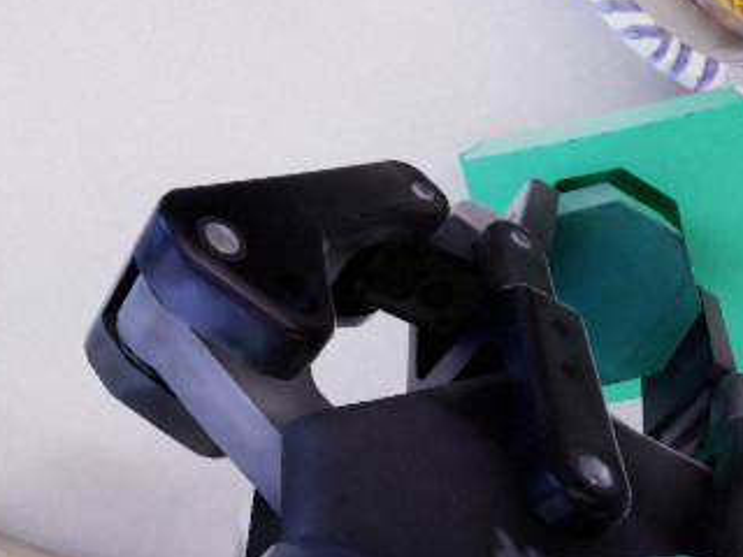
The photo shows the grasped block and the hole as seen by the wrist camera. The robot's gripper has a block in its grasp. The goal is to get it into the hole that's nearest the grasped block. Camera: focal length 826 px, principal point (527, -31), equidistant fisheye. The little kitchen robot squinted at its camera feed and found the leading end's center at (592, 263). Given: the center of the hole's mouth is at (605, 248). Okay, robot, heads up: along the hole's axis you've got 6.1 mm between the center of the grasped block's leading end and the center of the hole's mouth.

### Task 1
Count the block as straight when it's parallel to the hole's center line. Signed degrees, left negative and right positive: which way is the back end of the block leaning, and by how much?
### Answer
+6°
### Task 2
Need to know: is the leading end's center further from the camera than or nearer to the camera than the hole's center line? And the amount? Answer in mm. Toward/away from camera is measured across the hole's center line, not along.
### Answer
further, 2.7 mm
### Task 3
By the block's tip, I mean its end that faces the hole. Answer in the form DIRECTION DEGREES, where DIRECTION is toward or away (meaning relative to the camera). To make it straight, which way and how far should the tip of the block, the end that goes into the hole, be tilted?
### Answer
toward 8
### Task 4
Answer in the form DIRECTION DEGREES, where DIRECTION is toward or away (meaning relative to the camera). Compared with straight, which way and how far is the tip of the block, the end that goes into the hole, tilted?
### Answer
away 8
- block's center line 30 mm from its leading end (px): (600, 288)
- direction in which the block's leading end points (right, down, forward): [0.02, 0.16, 0.99]
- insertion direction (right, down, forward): [0.14, 0.04, 0.99]
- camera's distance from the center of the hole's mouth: 21.7 cm
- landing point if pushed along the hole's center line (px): (594, 256)
